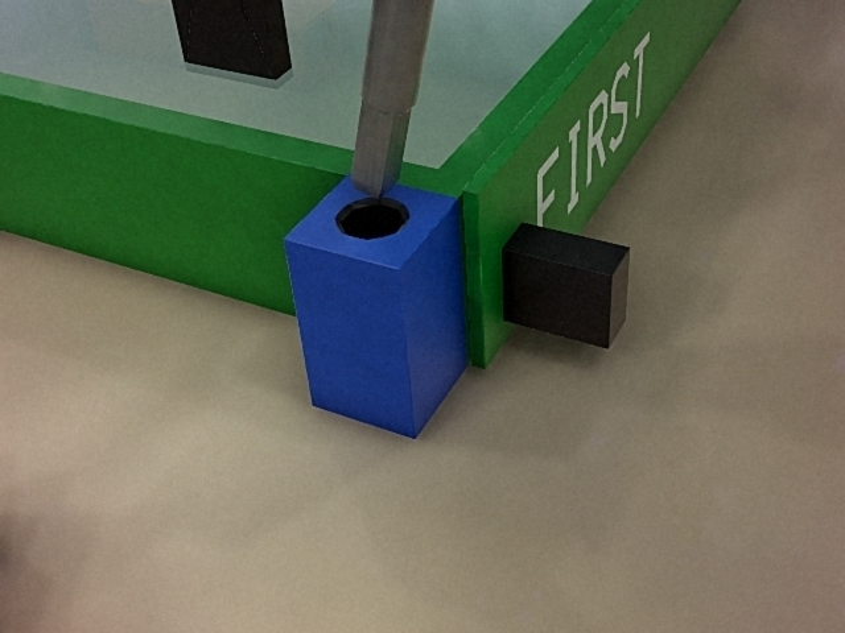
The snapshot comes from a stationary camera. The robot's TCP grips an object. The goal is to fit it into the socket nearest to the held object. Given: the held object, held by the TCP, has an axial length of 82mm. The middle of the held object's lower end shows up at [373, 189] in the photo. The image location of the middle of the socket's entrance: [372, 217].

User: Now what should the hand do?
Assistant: Swing the object's rear end 13° left, pivoting on its leading end. Shift the object 5.0 mm toward the camera. Then guide it straight in.
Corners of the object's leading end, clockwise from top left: [351, 189], [367, 177], [394, 189], [379, 201]
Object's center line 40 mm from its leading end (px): [401, 13]
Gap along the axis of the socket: 3.9 mm
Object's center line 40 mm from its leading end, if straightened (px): [354, 15]
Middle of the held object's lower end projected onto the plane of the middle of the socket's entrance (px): [374, 204]
